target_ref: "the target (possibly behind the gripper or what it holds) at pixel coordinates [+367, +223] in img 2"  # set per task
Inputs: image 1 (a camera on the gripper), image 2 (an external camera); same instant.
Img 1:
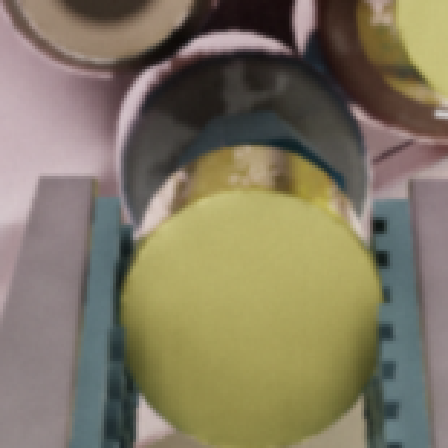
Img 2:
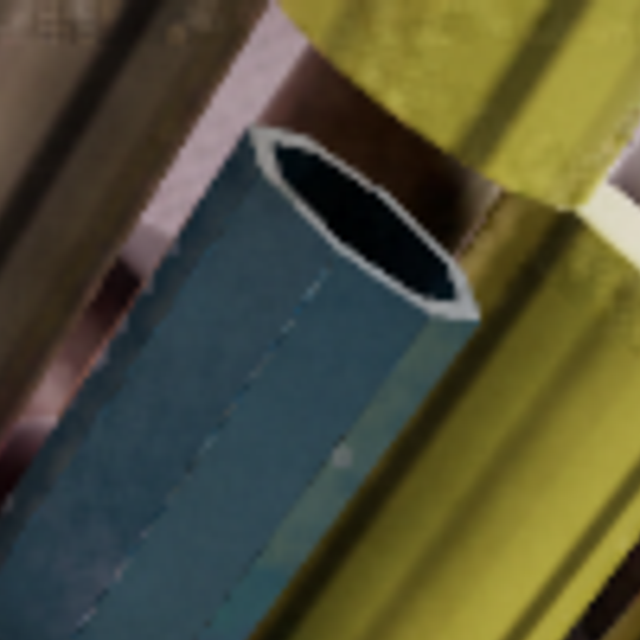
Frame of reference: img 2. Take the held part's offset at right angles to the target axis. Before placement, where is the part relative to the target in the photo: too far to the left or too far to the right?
It's too far to the left.
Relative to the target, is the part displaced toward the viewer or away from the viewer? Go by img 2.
Toward the viewer
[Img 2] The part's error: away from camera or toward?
Toward the camera.
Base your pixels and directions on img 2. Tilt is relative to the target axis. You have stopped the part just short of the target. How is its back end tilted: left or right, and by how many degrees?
Left, 3°
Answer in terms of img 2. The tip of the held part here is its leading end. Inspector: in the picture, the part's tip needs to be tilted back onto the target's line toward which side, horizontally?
Left
